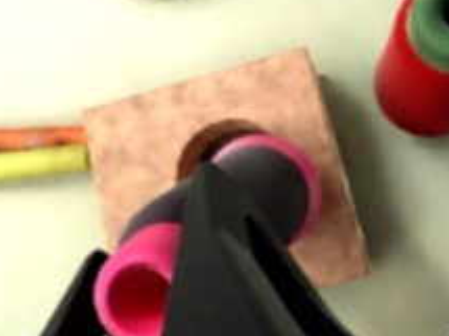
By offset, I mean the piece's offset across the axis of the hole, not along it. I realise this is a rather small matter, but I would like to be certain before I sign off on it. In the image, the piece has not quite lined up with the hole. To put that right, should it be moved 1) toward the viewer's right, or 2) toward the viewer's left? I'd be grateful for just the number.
2
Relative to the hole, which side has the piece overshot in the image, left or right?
Right
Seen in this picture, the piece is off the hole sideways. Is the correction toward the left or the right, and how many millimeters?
Toward the left, 13.4 mm
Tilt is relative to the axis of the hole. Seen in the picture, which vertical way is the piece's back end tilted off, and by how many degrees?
Down, 12°
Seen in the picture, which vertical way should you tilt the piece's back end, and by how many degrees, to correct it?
Up, 12°
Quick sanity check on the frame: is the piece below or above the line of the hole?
Below
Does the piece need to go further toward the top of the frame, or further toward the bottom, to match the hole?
Further toward the top
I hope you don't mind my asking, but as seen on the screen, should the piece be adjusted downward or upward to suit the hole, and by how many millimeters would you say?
Upward, 7.0 mm
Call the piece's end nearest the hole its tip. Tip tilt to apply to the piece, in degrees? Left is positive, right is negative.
+3°
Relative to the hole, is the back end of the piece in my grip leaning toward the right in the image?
No
